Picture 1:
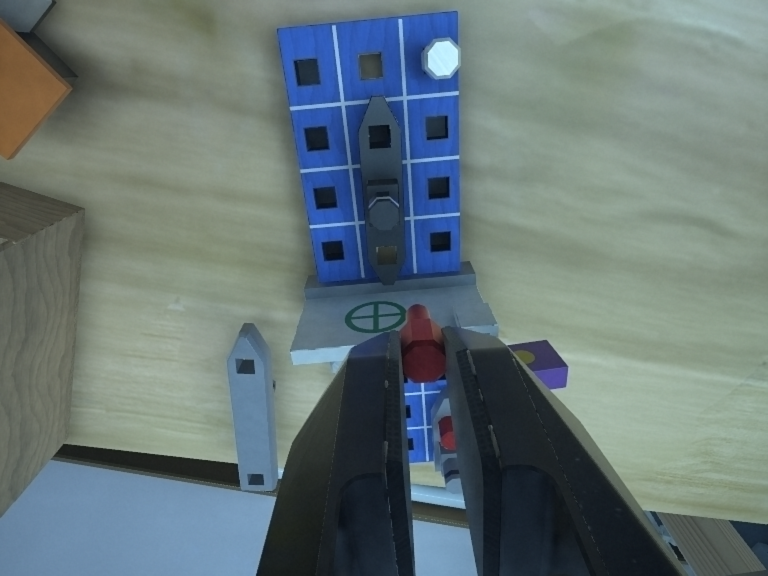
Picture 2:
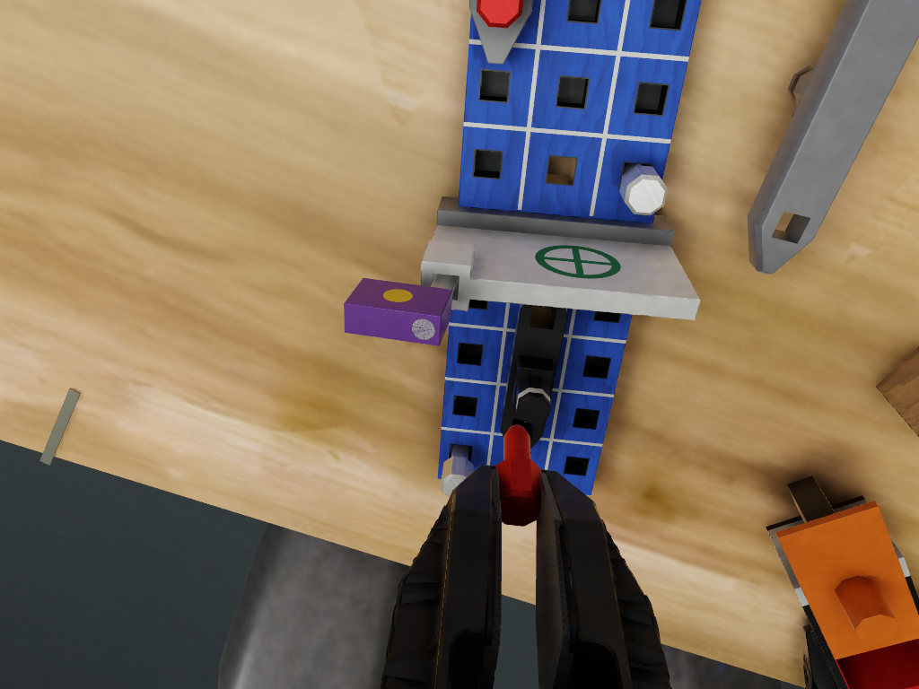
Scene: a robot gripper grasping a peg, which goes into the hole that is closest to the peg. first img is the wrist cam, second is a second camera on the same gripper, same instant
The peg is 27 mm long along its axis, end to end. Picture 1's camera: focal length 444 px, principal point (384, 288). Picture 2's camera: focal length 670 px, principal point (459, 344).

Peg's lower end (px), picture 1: (416, 310)
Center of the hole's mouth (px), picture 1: (386, 255)
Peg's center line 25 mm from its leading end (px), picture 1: (423, 359)
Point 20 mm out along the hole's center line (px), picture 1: (387, 277)
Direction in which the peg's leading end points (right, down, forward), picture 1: [0.01, -0.39, 0.92]
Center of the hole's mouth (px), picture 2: (543, 317)
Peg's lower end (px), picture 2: (516, 430)
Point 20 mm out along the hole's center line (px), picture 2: (545, 349)
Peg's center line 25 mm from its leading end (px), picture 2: (517, 504)
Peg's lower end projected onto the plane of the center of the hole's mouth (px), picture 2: (517, 329)
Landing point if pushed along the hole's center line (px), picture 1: (405, 241)
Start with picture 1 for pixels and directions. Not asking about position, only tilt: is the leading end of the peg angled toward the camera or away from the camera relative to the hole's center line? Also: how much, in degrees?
Away, 4°
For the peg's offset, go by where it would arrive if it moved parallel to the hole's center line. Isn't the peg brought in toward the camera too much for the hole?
Yes
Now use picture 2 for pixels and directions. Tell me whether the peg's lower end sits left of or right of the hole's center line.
Left
